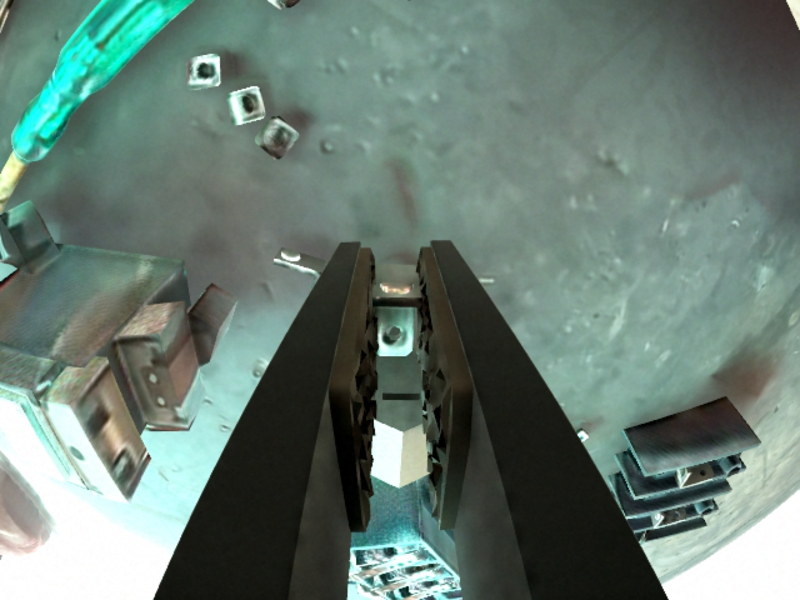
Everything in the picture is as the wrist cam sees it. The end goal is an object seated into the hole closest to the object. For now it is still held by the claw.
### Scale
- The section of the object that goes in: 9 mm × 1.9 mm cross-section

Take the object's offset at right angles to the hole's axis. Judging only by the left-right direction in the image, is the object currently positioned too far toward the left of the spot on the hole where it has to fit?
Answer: Yes

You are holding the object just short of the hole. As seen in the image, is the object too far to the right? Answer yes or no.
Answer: No
